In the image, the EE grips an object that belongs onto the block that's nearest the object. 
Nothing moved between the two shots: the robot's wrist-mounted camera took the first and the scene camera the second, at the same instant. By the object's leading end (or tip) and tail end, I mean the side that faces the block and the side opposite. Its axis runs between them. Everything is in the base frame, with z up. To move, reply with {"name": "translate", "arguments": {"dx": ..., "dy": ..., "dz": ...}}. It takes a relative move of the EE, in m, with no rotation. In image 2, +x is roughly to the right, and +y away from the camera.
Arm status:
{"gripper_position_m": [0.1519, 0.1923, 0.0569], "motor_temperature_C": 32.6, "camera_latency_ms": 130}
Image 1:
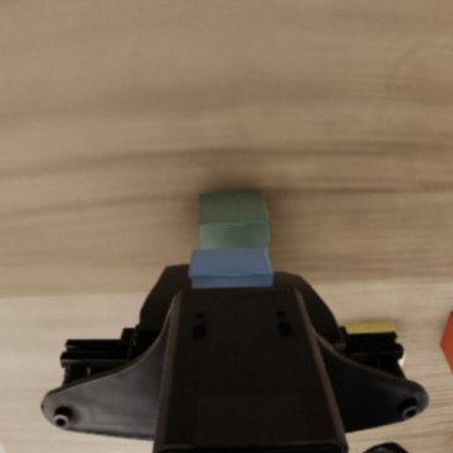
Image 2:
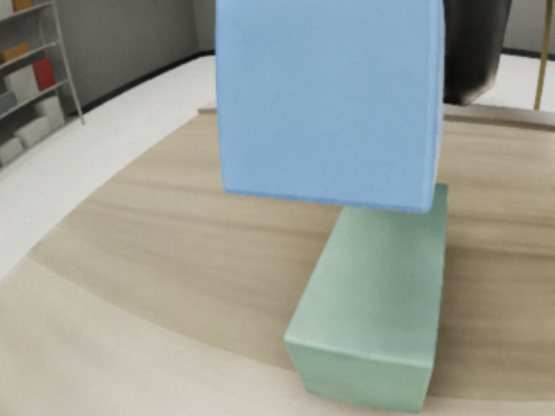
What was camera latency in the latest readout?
130 ms
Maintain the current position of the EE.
{"name": "translate", "arguments": {"dx": 0.0000, "dy": 0.0000, "dz": 0.0000}}
